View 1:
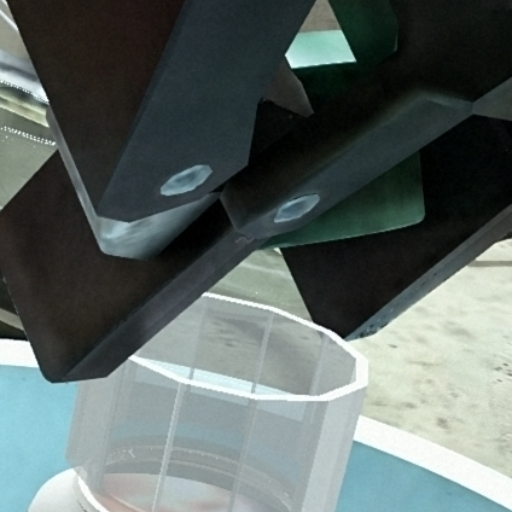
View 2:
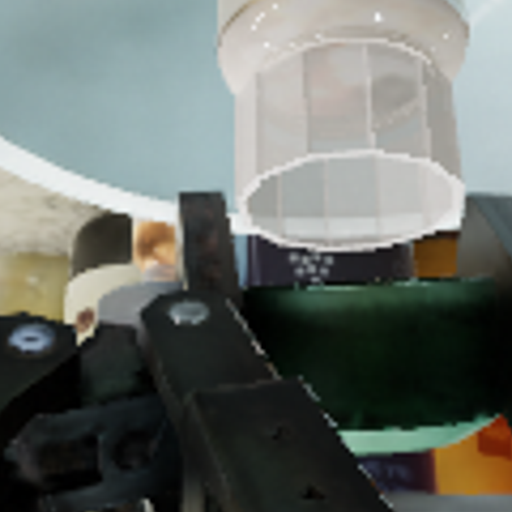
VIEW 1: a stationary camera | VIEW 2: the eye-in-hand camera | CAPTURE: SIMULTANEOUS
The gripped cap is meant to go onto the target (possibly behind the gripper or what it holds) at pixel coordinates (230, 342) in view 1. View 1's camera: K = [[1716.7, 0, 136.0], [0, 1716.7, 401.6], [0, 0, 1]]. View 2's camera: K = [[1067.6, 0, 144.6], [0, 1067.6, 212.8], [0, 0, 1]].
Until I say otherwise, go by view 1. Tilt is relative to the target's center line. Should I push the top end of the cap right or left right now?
Right

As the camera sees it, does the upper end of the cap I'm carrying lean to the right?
No

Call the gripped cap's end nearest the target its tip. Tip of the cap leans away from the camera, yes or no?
No
